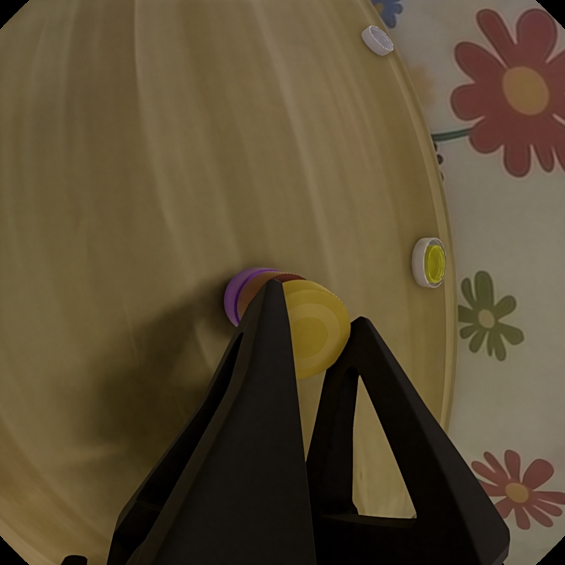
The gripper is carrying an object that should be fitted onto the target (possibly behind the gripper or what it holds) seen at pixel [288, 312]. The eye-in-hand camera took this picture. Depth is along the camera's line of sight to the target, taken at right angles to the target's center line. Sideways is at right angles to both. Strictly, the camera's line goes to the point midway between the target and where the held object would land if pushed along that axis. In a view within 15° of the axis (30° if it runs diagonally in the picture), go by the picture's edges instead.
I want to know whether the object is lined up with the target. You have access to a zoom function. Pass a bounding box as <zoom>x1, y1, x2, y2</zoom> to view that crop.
<zoom>190, 250, 380, 440</zoom>
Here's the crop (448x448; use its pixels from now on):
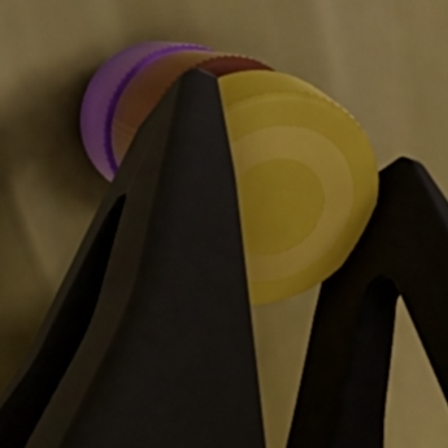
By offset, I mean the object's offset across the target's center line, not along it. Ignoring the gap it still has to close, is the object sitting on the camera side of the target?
Yes
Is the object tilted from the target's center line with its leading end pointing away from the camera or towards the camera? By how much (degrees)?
away, 8 degrees
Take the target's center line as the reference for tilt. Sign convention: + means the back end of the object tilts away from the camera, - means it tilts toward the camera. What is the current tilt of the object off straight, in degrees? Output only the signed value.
-8
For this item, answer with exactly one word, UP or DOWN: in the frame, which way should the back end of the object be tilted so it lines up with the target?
UP
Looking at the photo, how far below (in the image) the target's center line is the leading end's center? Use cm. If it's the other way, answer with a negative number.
0.3
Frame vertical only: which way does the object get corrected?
Toward the top
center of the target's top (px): (232, 147)
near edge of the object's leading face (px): (154, 133)
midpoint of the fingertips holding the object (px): (287, 142)
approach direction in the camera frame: [-0.46, -0.08, 0.89]
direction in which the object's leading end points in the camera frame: [-0.24, -0.24, 0.94]
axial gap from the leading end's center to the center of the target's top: 1.4 cm
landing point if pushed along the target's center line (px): (205, 156)
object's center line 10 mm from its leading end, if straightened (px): (291, 193)
